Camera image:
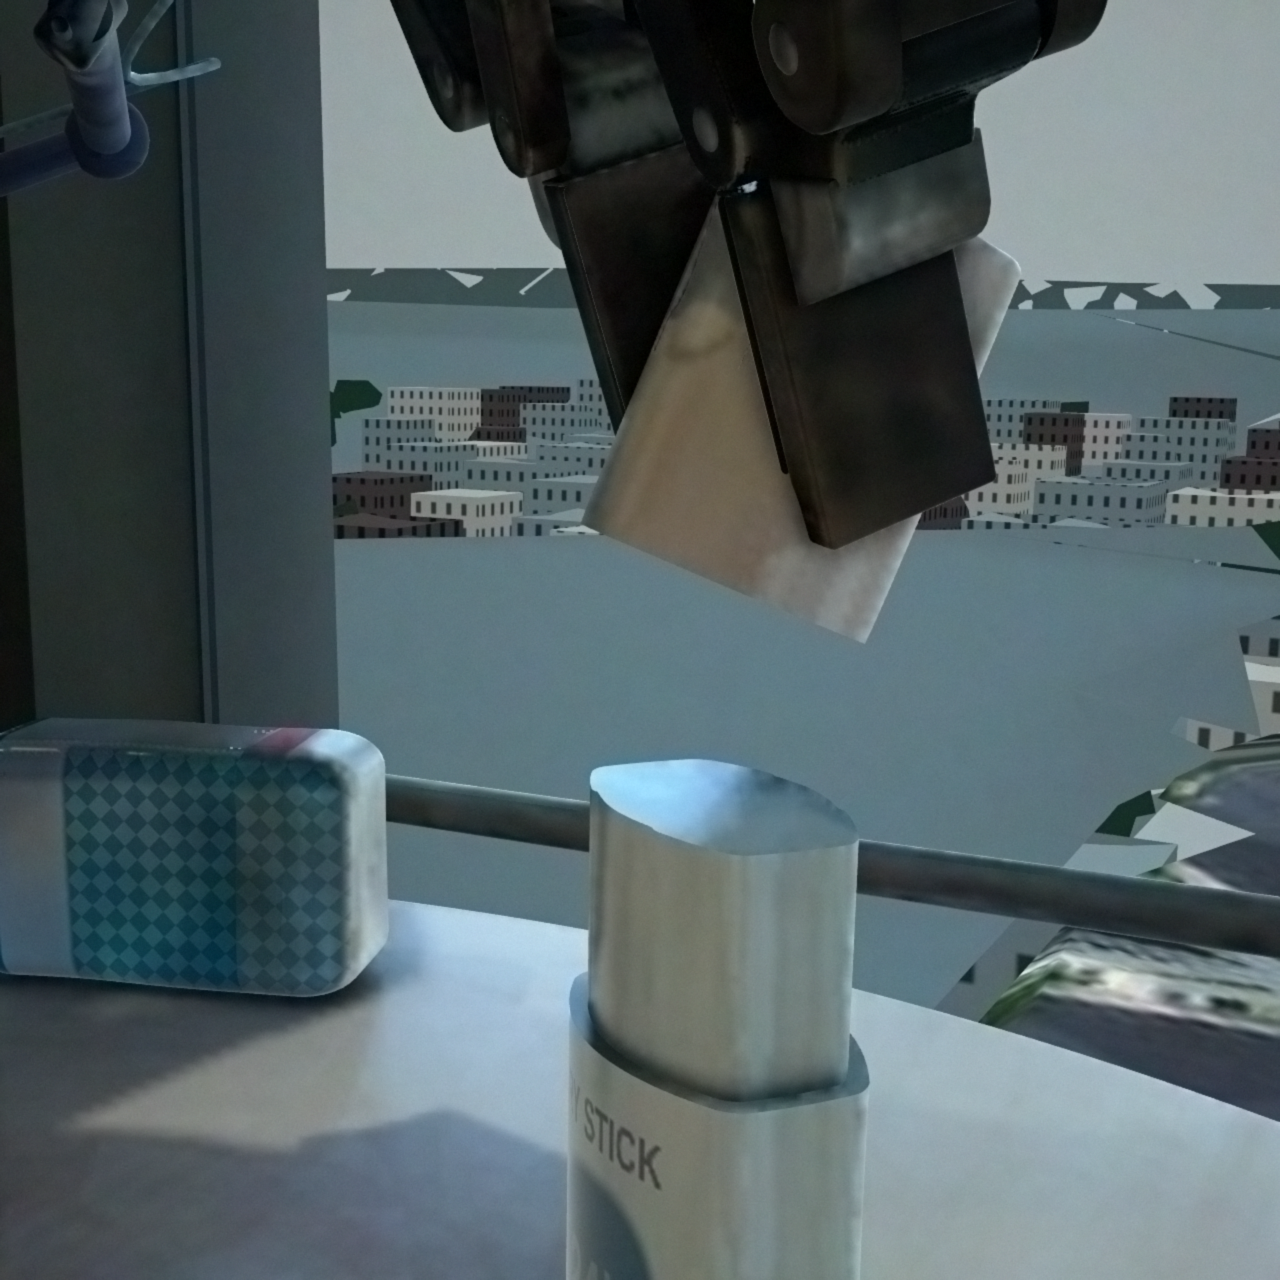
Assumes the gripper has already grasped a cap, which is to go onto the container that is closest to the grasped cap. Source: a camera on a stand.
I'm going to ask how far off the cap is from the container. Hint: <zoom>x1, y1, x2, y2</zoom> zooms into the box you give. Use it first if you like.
<zoom>470, 260, 1150, 940</zoom>
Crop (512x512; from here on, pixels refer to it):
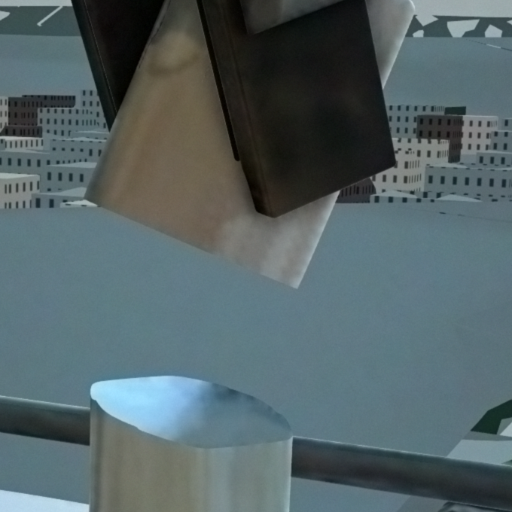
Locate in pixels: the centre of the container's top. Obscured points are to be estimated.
(185, 406)
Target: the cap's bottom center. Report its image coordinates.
(183, 242)
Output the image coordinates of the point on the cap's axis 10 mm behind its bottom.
(208, 183)
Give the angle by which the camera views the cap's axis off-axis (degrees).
89
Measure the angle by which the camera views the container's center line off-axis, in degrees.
75
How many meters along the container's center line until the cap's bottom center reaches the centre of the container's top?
0.0237 m
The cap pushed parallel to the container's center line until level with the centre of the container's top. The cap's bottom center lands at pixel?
(179, 390)
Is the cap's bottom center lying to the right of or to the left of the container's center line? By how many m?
0.0011 m left
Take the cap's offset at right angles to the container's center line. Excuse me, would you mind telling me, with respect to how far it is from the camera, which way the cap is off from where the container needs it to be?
Too far from the camera
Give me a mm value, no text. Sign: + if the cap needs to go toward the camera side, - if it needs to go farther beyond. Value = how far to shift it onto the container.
9.5
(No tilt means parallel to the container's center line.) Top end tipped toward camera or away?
away
